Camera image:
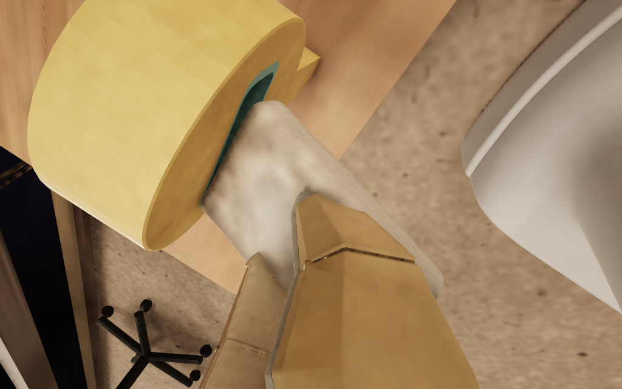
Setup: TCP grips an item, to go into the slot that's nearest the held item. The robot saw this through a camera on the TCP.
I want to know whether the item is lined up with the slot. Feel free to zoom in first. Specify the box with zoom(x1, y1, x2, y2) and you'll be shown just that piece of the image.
zoom(110, 30, 340, 260)
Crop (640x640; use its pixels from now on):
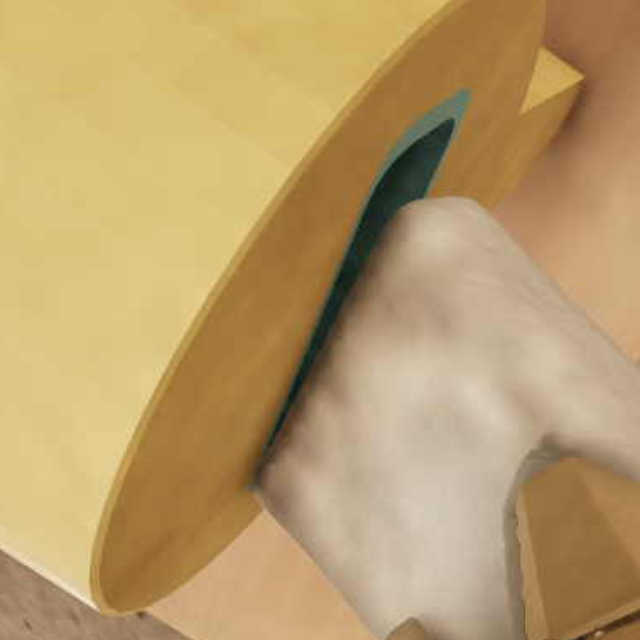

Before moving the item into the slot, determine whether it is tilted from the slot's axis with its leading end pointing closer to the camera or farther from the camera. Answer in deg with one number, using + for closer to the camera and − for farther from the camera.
-15.4

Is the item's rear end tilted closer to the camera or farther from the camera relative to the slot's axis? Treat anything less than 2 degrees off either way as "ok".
closer

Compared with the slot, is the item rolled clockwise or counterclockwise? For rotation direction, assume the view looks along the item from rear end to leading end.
clockwise

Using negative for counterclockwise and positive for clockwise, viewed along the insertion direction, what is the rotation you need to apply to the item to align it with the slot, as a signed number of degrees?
-5.5°

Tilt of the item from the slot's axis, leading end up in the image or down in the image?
up

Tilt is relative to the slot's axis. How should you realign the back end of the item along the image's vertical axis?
Tilt it up

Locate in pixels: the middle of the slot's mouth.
[348, 312]

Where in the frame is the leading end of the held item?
[344, 345]

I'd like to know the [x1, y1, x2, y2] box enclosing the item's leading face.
[251, 190, 447, 473]

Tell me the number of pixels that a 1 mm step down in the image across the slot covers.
5.6

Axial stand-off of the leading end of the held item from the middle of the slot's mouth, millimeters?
3 mm

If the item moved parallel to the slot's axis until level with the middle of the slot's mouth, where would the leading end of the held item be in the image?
[331, 336]

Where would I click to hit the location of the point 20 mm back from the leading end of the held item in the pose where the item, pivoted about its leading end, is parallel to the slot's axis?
[438, 408]

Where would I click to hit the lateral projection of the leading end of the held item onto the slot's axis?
[361, 321]
